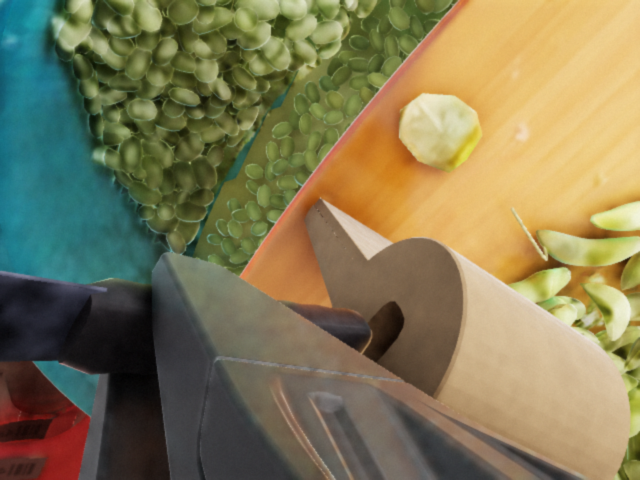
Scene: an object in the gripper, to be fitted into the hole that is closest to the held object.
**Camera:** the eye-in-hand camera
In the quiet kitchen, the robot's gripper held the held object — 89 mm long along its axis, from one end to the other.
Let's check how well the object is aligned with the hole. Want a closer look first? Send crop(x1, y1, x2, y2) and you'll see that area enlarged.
crop(270, 220, 450, 400)
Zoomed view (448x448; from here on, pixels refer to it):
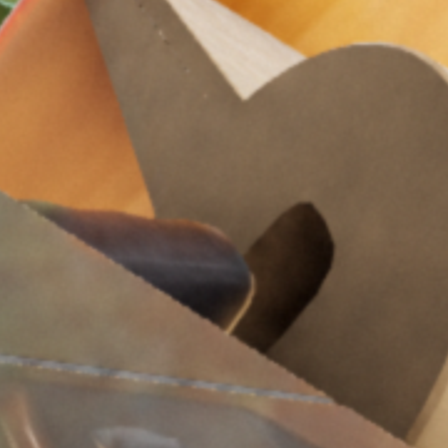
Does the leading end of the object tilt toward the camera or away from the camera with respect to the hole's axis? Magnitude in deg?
away, 21°
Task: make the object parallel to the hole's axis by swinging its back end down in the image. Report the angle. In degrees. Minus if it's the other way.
-14
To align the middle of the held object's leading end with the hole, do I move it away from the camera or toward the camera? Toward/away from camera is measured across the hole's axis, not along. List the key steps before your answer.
Leading end at (219, 305), hole at (264, 290)
Gap along the axis ≈ 2.5 mm
Pushed straight in, it lands at (241, 316)
Its miss has a component of 9.2 px away from the camera
Scale that way ≈ 6.46 px/mm
Offset = 9.2 / 6.46 = 1.4 mm
So: toward
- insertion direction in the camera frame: [0.79, 0.46, 0.40]
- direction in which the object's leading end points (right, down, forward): [0.68, 0.18, 0.71]
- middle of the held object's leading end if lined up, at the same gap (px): (242, 279)
